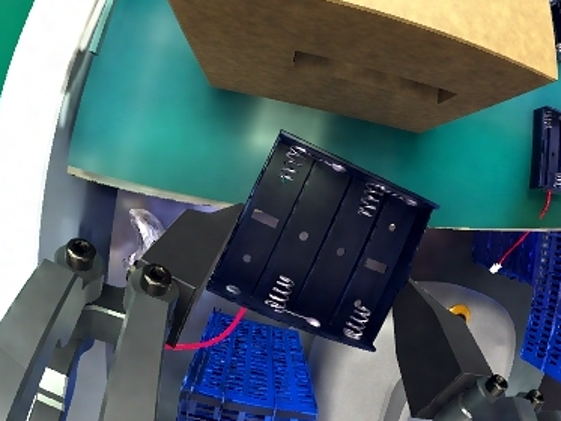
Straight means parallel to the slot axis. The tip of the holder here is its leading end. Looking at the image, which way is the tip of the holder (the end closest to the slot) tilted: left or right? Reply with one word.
right

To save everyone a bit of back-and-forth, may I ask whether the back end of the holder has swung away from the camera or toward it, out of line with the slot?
Toward

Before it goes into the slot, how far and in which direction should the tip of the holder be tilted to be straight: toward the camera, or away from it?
6° toward the camera

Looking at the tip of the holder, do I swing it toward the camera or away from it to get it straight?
Toward
